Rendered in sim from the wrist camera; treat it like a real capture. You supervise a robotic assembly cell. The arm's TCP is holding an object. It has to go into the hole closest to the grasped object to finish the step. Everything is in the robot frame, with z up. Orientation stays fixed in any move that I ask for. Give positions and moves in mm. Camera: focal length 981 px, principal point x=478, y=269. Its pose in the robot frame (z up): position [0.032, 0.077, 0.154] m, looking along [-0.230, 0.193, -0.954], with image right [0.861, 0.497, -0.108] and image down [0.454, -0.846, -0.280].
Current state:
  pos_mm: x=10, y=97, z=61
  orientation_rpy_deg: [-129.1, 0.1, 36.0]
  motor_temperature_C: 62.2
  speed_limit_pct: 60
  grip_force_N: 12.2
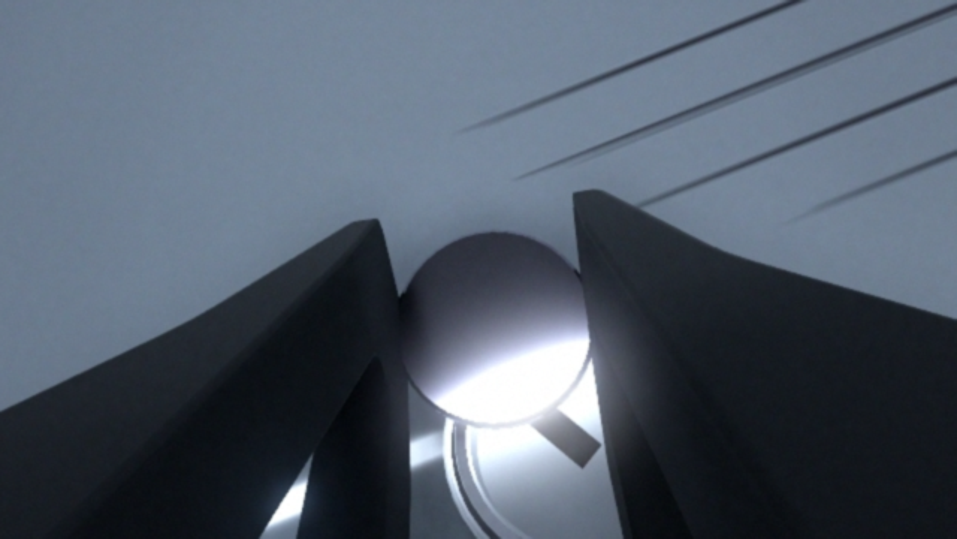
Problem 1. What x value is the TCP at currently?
10 mm
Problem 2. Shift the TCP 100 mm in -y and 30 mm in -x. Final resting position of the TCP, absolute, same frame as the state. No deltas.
x=-20, y=-3, z=61
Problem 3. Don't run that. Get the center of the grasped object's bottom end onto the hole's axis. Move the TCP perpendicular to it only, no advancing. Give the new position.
x=22, y=92, z=61
